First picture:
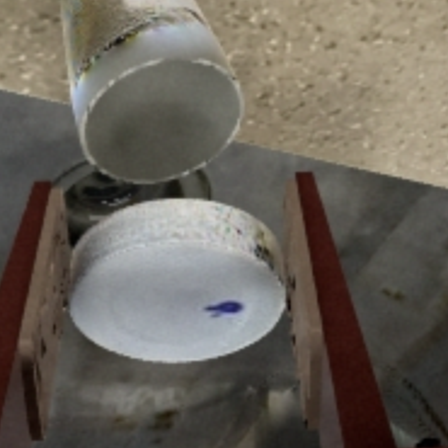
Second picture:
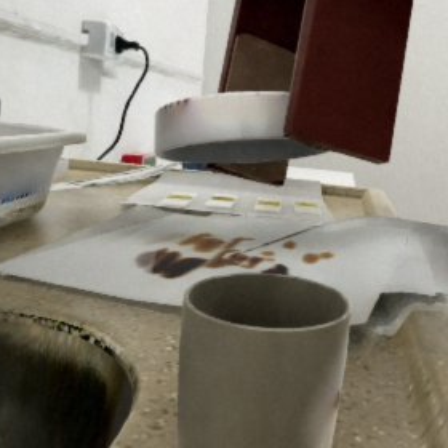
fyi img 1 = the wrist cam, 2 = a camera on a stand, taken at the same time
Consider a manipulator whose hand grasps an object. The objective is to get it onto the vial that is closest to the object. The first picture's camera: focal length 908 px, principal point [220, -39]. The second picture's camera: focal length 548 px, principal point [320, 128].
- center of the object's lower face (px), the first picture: [177, 263]
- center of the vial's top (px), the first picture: [164, 124]
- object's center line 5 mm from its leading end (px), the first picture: [177, 285]
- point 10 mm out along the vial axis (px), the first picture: [175, 155]
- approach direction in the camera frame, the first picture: [-0.28, -0.55, 0.79]
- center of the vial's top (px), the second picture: [268, 296]
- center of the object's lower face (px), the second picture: [248, 152]
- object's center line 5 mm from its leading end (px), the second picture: [247, 131]
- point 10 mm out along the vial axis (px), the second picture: [273, 254]
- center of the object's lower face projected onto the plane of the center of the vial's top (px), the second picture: [235, 291]
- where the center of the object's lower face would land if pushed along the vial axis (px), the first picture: [142, 148]
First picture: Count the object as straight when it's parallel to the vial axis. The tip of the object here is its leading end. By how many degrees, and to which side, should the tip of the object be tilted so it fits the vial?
14° to the left
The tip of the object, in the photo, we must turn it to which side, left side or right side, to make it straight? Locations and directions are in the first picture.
left
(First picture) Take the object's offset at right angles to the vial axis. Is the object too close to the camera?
No.
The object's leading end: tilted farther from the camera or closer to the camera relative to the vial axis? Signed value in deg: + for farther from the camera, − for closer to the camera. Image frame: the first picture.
-1
